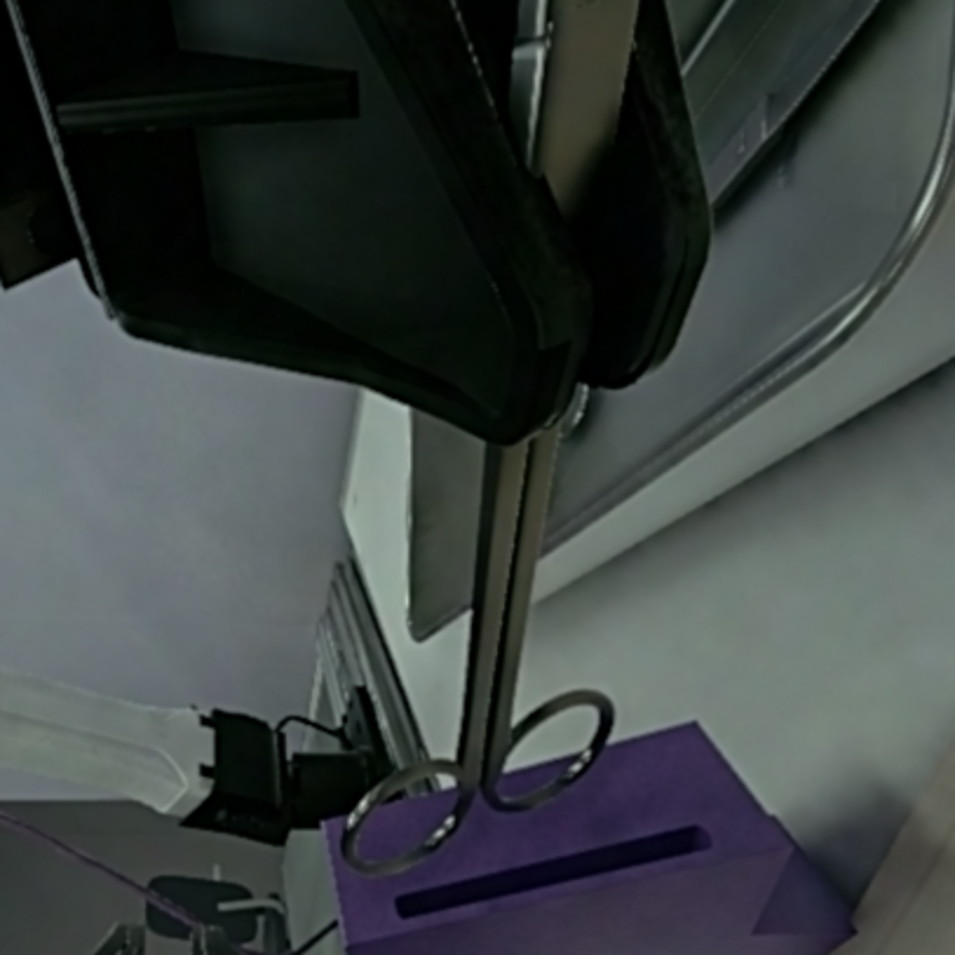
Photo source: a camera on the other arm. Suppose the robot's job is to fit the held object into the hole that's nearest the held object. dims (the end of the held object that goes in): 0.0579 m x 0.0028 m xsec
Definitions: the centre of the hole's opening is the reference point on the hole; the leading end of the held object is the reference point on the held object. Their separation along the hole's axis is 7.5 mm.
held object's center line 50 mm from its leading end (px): (496, 638)

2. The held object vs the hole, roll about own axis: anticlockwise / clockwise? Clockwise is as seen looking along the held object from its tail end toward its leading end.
anticlockwise

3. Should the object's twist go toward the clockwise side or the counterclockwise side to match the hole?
clockwise
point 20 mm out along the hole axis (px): (545, 812)
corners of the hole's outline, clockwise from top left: (392, 896), (701, 823), (717, 847), (398, 920)
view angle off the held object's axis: 35°
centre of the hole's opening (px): (544, 873)

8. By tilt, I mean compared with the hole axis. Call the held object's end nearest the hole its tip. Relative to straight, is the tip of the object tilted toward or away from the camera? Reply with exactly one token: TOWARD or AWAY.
AWAY

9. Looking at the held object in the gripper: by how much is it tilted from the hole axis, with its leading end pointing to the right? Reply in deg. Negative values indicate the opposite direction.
-7

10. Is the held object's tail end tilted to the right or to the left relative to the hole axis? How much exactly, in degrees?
right, 7°
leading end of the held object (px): (472, 833)
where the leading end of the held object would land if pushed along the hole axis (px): (474, 854)

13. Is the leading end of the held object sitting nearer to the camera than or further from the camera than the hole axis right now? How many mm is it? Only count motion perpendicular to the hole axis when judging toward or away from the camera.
further, 5.8 mm

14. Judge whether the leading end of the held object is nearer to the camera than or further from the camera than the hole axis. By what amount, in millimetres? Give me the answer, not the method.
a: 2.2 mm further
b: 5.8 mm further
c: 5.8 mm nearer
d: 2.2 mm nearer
b
